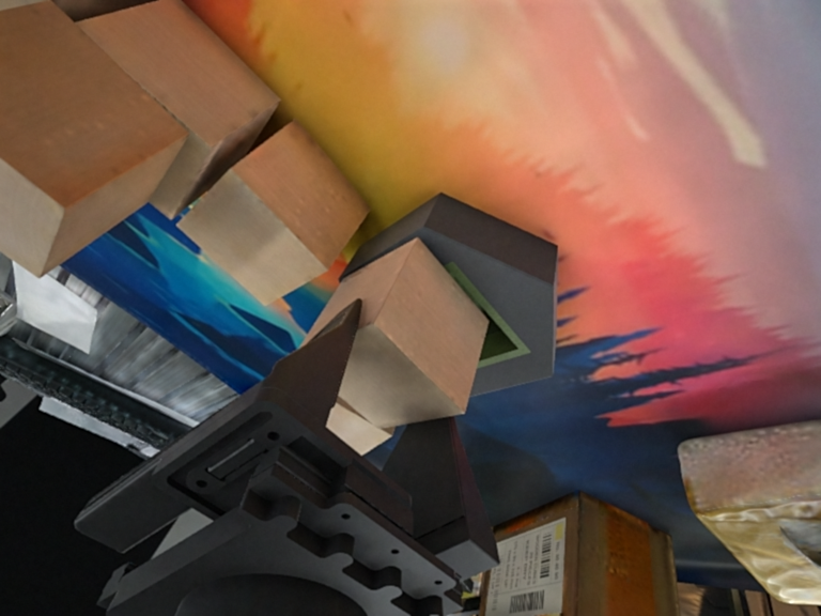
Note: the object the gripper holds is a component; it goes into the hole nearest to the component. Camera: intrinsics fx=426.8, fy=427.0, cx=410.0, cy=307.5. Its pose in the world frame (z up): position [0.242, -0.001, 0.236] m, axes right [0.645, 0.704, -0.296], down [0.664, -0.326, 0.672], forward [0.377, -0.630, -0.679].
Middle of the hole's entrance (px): (445, 328)
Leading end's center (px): (414, 299)
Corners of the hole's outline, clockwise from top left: (375, 309), (451, 271), (519, 349), (440, 373)
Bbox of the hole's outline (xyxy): [375, 271, 519, 373]
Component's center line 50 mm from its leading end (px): (382, 371)
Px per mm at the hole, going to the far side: 1.2
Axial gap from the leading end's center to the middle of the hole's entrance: 2.3 mm
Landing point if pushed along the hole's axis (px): (415, 296)
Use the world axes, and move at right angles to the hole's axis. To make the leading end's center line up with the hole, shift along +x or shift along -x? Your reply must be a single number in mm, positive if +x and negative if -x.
27.0
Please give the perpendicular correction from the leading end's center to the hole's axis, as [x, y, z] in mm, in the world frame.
[27.0, -0.5, 0.0]
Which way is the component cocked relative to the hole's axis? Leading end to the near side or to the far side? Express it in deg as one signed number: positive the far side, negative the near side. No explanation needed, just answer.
-1
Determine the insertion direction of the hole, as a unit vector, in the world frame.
[0.00, 0.00, -1.00]
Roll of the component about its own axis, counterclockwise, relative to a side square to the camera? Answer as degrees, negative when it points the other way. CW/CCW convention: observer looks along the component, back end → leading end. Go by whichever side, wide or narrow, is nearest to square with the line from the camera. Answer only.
-32
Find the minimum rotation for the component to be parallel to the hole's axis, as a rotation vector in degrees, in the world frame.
[-1, 0, 0]
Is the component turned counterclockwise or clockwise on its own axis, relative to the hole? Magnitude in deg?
Clockwise, 1 degree
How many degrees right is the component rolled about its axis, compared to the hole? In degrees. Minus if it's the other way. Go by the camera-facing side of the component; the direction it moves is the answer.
1
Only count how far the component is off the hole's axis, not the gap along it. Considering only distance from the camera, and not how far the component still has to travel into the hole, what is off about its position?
It is too close to the camera
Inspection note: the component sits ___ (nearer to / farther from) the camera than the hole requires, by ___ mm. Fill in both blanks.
Nearer to, 15.8 mm
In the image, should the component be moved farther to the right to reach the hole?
Yes
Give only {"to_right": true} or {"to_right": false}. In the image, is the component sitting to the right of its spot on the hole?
{"to_right": false}
